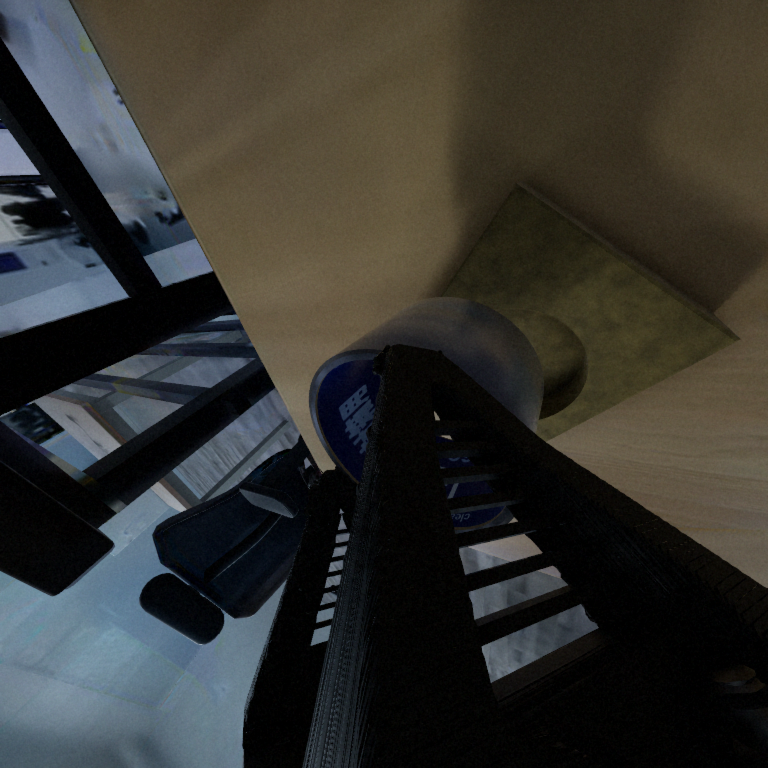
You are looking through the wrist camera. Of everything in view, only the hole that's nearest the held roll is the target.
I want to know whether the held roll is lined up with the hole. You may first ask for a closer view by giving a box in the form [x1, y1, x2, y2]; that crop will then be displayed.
[290, 130, 670, 510]
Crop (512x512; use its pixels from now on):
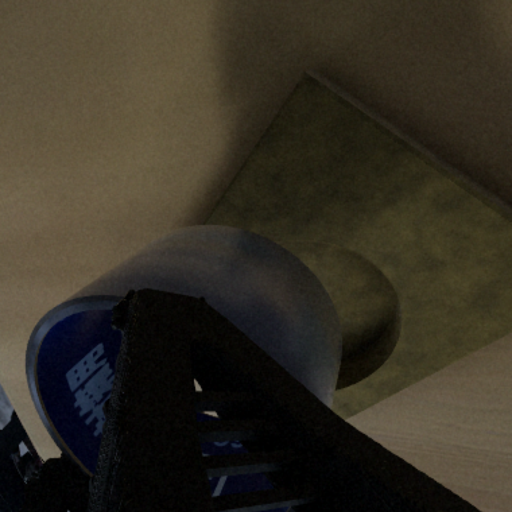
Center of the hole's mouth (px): (291, 325)
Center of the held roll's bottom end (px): (212, 338)
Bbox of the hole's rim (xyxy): [204, 239, 402, 393]
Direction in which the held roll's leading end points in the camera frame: [0.51, -0.51, 0.70]
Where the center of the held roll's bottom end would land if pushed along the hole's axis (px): (242, 277)
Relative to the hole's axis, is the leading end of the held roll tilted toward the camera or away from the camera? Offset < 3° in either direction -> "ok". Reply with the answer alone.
ok
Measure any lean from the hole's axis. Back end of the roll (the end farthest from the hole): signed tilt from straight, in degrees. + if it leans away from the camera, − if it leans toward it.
-2°
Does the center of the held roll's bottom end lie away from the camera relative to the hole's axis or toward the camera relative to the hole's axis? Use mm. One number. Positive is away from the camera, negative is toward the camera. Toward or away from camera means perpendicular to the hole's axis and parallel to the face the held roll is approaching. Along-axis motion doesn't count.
-17.6
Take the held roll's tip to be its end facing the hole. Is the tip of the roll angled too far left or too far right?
Too far right
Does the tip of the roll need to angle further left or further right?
Further left
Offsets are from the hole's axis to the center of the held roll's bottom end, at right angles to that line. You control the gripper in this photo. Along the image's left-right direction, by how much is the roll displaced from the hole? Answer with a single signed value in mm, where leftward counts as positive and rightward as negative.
+27.8 mm
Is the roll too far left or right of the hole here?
left
